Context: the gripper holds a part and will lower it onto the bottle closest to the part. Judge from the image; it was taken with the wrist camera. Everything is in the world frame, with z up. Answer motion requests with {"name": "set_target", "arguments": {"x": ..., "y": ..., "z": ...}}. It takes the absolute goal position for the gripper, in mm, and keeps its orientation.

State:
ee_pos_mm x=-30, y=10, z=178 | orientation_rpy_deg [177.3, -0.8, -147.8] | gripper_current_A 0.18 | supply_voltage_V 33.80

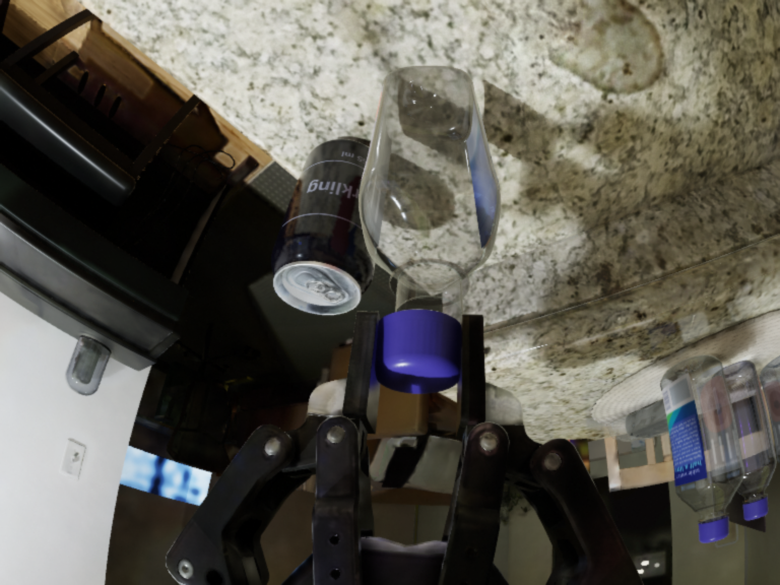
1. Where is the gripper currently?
x=-30, y=10, z=178
